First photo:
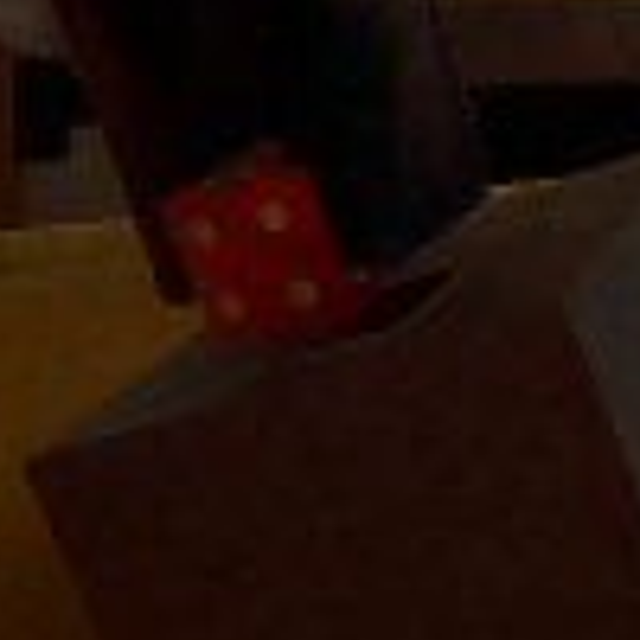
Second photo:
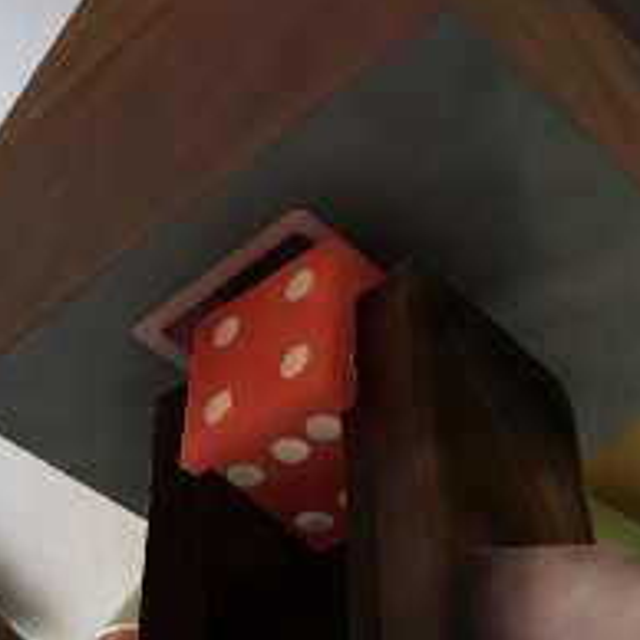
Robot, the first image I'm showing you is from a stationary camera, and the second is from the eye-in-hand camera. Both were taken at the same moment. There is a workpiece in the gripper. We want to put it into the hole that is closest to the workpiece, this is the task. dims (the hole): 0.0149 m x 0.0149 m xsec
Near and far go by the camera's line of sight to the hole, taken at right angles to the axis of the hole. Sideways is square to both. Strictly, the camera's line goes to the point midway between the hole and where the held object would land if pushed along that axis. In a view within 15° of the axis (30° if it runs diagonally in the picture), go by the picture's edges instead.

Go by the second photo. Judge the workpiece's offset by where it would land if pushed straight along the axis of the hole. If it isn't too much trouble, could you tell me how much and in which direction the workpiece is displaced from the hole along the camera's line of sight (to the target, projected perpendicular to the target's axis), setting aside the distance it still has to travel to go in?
2.6 mm toward the camera
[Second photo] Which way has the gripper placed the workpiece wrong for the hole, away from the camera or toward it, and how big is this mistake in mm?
Toward the camera, 2.6 mm.
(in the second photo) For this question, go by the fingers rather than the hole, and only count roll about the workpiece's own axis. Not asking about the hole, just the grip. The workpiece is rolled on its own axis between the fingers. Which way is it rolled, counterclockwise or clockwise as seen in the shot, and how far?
Counterclockwise, 3.9°
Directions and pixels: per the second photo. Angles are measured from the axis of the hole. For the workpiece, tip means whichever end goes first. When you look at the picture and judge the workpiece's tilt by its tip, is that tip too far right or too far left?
The tip is too far right.
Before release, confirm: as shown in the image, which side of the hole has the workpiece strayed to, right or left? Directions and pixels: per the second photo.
Right
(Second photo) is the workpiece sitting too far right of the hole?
yes
